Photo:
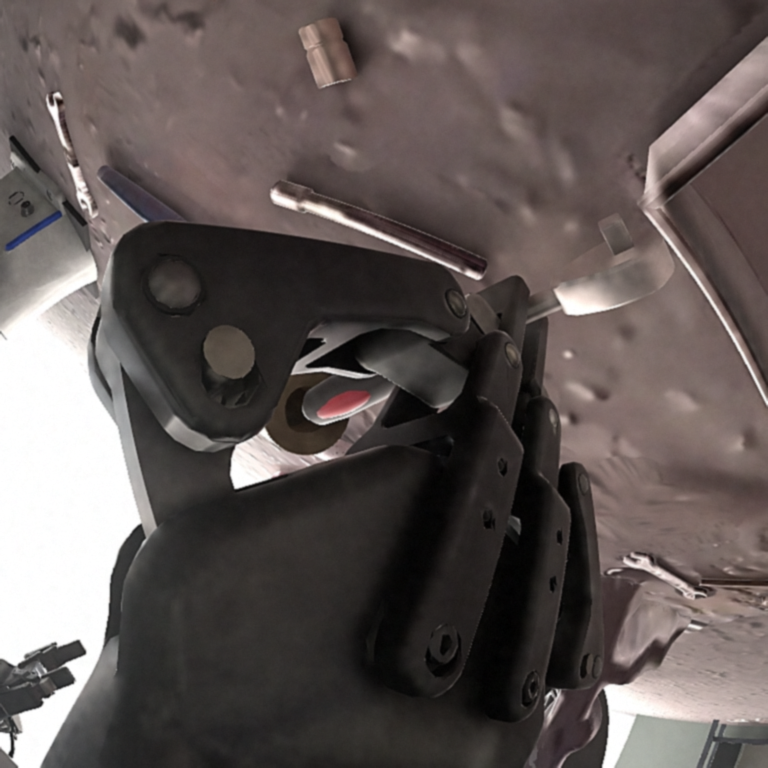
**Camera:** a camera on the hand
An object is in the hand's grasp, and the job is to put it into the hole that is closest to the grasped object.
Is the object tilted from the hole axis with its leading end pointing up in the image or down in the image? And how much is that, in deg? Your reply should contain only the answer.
down, 20°
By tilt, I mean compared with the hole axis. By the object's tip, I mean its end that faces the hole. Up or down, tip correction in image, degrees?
Up 20°
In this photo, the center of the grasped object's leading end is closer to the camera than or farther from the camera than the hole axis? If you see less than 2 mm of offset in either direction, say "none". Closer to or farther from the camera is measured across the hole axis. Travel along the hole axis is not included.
none
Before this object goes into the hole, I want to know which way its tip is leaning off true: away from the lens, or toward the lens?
Toward the lens
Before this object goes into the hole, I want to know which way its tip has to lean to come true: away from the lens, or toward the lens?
Away from the lens
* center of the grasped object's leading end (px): (310, 410)
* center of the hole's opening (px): (307, 409)
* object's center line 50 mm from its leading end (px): (385, 375)
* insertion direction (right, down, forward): [-0.45, 0.01, 0.89]
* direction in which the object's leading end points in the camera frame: [-0.68, 0.30, 0.66]
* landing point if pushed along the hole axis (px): (307, 409)
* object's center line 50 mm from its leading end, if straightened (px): (350, 416)
